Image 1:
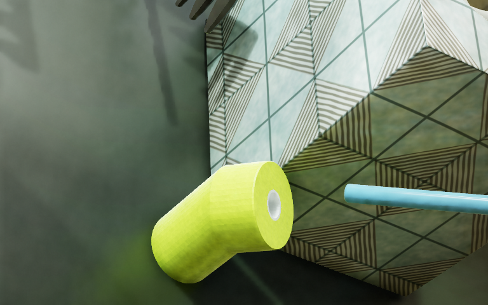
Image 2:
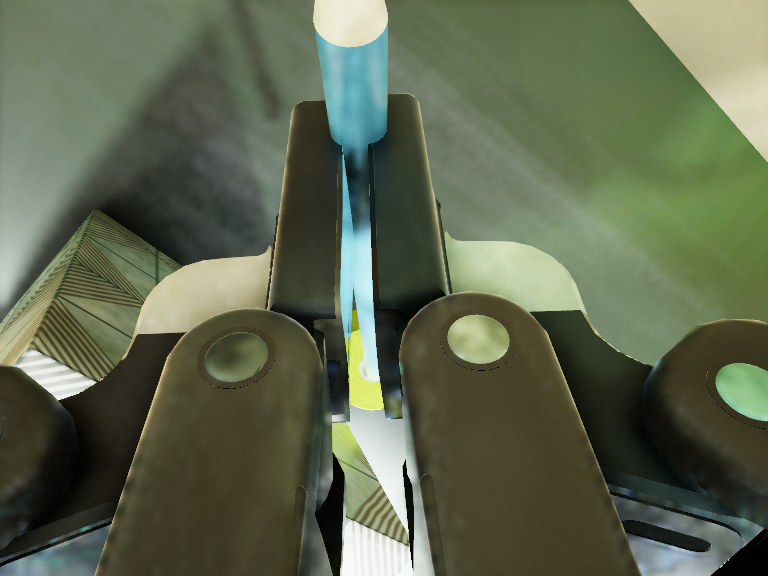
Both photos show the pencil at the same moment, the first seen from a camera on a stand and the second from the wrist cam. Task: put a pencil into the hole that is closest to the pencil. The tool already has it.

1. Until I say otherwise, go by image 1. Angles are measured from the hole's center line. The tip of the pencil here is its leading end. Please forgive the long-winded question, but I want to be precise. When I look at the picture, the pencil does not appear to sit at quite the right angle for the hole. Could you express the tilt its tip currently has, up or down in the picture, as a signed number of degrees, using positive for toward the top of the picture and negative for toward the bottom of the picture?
+10°
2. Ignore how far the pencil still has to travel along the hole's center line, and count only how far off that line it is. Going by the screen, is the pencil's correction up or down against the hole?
The correction is down on the screen.
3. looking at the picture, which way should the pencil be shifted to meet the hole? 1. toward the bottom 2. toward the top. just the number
1
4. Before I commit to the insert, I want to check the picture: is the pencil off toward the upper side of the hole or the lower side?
It's off toward the upper side in the picture.
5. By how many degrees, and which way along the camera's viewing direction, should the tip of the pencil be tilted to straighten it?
9° away from the camera
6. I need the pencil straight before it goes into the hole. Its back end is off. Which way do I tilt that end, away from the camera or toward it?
Toward the camera.
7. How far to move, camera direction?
2 mm toward the camera.
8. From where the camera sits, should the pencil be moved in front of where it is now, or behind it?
in front
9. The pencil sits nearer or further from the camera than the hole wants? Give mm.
Further, 2 mm.
